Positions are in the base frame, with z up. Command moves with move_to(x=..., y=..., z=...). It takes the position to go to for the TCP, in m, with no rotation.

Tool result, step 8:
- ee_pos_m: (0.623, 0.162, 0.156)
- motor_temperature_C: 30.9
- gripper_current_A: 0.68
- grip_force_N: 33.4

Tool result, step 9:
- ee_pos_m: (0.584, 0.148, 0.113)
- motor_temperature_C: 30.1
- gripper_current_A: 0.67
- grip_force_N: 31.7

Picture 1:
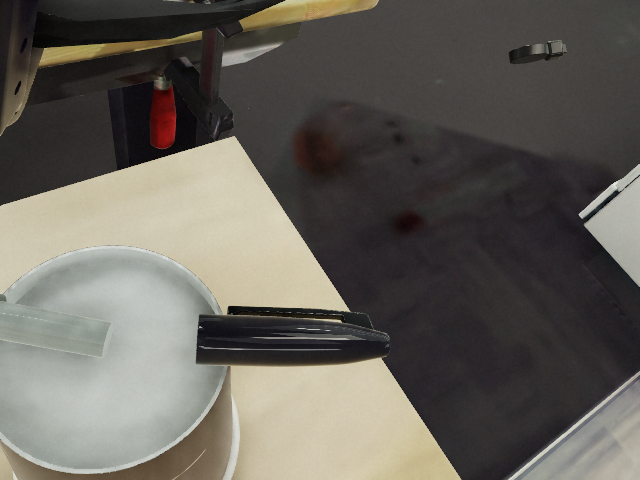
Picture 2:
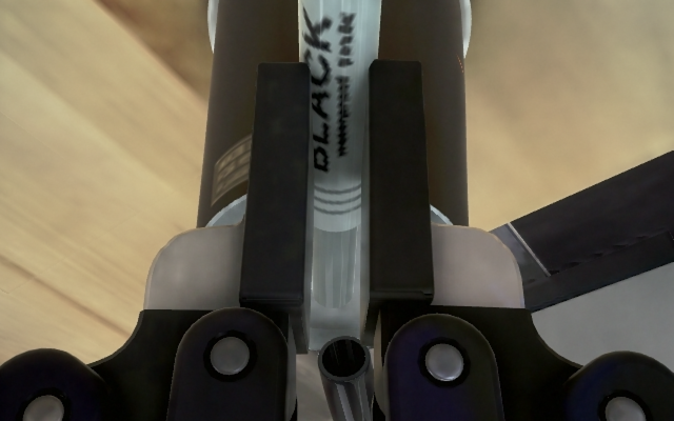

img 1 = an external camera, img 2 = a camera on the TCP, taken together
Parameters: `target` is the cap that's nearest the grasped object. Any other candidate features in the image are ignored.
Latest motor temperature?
30.1 C

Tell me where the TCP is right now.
(0.584, 0.148, 0.113)

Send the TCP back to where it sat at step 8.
move_to(x=0.623, y=0.162, z=0.156)
